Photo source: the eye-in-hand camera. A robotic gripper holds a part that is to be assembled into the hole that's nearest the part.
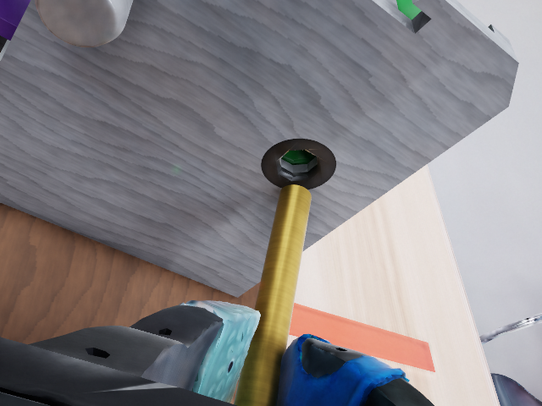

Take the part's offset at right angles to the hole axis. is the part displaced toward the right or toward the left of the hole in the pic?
toward the left

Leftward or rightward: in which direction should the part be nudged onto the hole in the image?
Rightward

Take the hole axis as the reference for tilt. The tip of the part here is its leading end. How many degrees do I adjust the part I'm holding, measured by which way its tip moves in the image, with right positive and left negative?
-7.6°

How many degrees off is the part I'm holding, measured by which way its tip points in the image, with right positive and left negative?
7.6°

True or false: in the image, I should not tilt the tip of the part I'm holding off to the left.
False

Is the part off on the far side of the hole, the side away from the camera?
Yes
